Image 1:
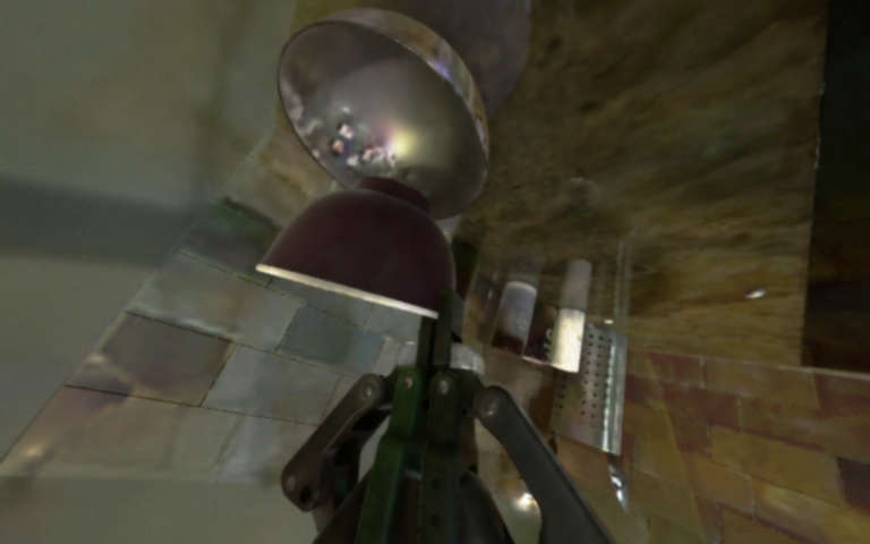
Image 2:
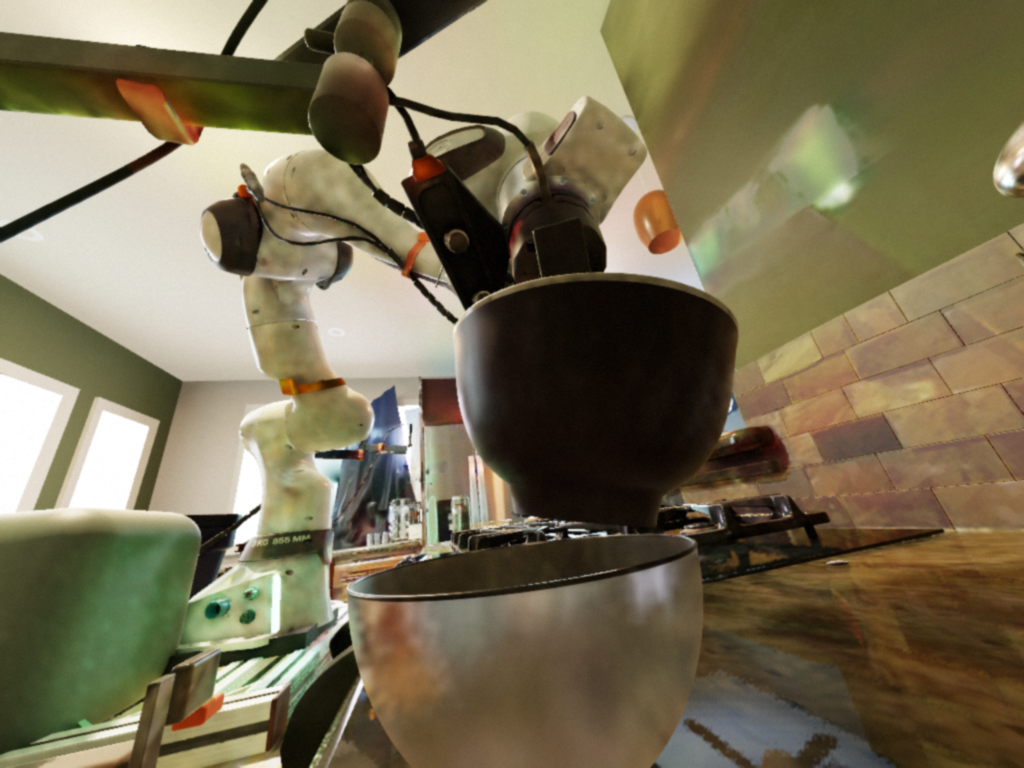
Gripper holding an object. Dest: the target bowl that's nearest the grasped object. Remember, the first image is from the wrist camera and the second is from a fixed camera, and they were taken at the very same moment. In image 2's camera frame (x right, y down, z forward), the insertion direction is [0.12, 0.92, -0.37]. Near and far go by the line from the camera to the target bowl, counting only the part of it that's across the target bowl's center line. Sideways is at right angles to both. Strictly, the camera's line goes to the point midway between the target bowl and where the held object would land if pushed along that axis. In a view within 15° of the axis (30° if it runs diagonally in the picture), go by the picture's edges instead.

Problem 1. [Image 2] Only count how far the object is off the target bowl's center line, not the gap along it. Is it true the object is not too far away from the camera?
Yes
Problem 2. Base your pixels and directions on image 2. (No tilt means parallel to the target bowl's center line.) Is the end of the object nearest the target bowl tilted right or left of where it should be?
left
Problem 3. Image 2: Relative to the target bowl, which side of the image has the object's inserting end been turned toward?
Left
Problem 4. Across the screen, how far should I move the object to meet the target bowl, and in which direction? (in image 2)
24.4 mm to the left
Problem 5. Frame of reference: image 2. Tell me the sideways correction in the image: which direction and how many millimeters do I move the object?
Left, 24.4 mm
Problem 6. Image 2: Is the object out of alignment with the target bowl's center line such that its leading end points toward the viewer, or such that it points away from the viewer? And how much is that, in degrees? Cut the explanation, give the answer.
away, 3 degrees
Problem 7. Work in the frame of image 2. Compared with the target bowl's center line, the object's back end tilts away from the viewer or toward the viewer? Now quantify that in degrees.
toward, 3 degrees
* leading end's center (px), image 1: (394, 199)
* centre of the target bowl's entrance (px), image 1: (384, 155)
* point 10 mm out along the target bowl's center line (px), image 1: (377, 167)
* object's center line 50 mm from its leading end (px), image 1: (371, 271)
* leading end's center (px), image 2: (582, 518)
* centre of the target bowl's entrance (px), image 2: (522, 556)
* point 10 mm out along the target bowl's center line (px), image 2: (519, 528)
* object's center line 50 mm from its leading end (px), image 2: (583, 391)
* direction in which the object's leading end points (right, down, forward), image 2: [-0.08, 0.95, -0.31]
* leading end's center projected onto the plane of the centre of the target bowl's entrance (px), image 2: (587, 550)
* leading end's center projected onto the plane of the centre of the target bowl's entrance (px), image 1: (400, 186)
